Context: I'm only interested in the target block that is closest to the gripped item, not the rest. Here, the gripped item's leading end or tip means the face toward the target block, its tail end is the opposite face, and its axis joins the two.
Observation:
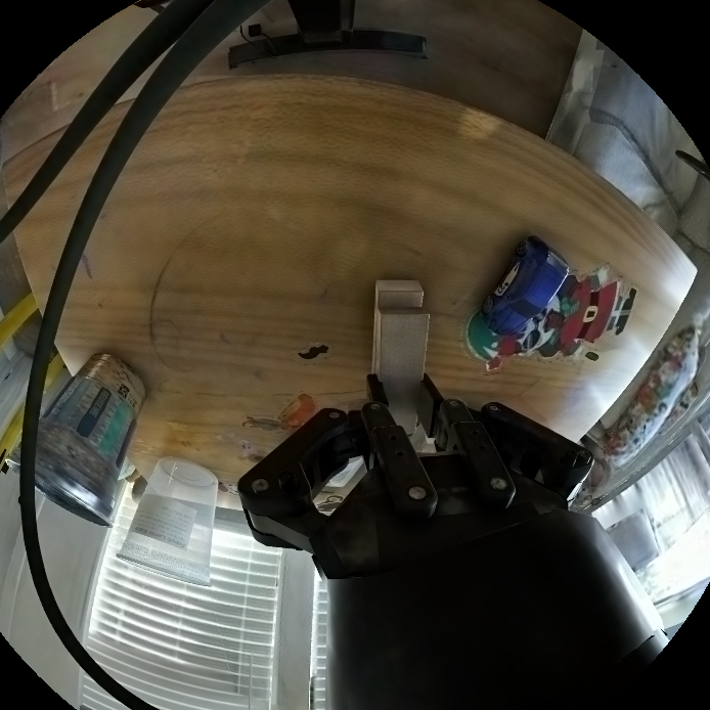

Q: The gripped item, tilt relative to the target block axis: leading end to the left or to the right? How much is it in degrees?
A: left, 5.2 deg

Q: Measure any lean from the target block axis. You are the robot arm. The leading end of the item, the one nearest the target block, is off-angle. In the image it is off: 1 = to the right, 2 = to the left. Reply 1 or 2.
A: 2

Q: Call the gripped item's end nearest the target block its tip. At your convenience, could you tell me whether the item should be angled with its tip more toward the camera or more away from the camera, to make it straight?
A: Toward

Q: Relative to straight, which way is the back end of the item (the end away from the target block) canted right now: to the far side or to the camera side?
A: Camera side

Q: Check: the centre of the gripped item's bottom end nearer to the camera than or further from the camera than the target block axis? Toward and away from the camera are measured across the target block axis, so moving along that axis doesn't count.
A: further

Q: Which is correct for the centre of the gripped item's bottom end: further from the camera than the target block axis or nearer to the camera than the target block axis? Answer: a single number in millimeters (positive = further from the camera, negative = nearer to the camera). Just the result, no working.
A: 5.9

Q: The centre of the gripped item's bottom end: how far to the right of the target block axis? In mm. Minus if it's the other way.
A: -2.4

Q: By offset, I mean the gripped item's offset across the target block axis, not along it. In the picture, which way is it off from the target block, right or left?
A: left

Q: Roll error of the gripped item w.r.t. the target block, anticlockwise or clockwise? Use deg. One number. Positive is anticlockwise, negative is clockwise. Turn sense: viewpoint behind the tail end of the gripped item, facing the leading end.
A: -0.4
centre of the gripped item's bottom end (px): (396, 369)
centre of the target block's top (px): (395, 346)
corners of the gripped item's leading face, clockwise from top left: (377, 306), (422, 306), (410, 419), (373, 421)
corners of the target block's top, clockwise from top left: (377, 290), (424, 291), (408, 389), (372, 390)
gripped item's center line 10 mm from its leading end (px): (399, 377)
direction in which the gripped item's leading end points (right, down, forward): [-0.01, -0.48, 0.88]
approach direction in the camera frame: [0.01, -0.69, 0.72]
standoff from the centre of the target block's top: 12.9 mm
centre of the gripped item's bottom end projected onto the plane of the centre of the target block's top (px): (393, 354)
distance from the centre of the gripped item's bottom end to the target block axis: 6.4 mm
